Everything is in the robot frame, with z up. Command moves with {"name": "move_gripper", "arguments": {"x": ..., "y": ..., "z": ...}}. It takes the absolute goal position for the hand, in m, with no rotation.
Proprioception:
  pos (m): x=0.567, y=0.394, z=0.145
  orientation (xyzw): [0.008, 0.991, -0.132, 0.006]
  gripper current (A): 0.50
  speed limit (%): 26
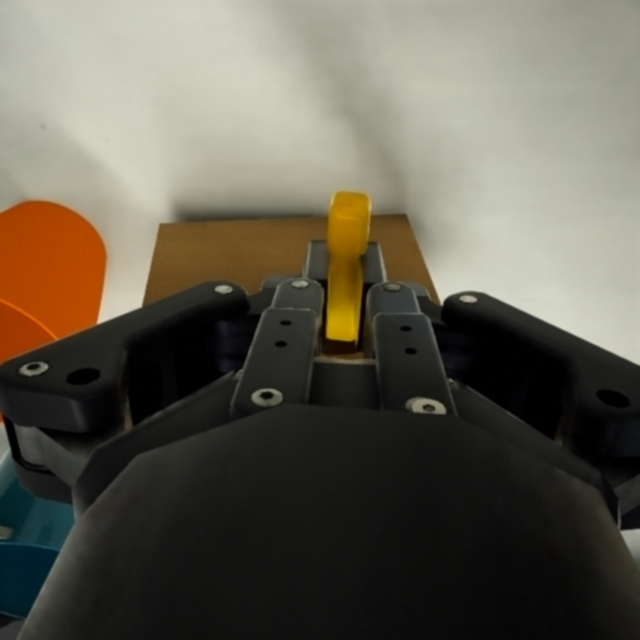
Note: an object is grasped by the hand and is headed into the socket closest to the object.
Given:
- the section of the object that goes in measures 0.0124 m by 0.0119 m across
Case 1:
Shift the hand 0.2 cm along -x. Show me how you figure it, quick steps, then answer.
Now at x=0.567, y=0.394, z=0.145
Move by x=-0.002, y=0.000, z=0.000
x: 0.567 - 0.002 = 0.565
y: 0.394 + 0.000 = 0.394
z: 0.145 + 0.000 = 0.145
=> {"name": "move_gripper", "arguments": {"x": 0.565, "y": 0.394, "z": 0.145}}
